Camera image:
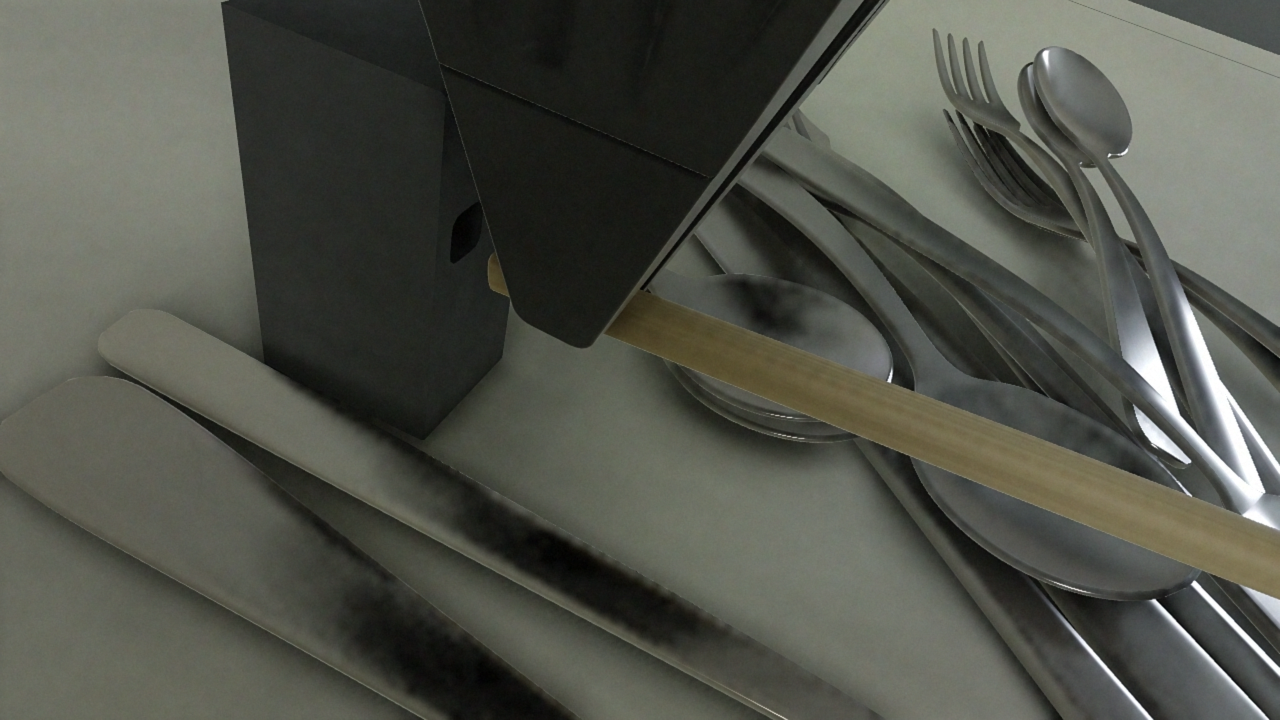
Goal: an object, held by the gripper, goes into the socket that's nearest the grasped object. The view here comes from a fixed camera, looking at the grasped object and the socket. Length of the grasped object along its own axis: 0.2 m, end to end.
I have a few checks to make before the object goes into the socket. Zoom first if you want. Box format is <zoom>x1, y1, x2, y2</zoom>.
<zoom>360, 170, 540, 350</zoom>
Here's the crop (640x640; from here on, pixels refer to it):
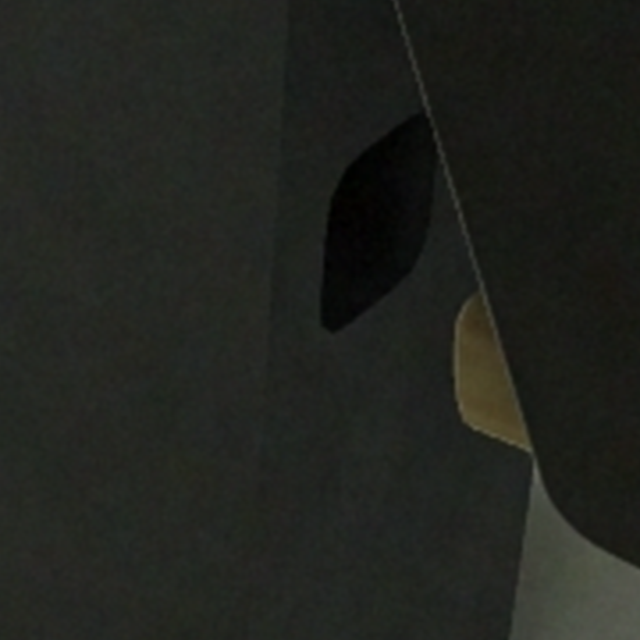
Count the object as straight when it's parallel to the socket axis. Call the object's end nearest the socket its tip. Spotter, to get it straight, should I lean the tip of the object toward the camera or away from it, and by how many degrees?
Toward the camera, 7.4°
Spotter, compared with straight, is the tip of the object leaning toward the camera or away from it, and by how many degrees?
Away from the camera, 7.4°
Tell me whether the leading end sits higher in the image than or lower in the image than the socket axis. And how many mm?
lower, 2.3 mm
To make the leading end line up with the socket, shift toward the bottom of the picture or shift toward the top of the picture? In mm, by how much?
up, 2.3 mm
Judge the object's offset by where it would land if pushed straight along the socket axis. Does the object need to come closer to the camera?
No.
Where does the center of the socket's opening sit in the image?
(380, 221)
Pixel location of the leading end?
(491, 335)
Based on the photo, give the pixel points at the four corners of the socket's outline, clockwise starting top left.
(330, 175), (443, 92), (425, 262), (316, 351)
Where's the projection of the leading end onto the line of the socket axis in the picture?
(543, 292)
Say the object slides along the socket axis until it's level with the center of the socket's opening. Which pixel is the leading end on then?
(323, 261)
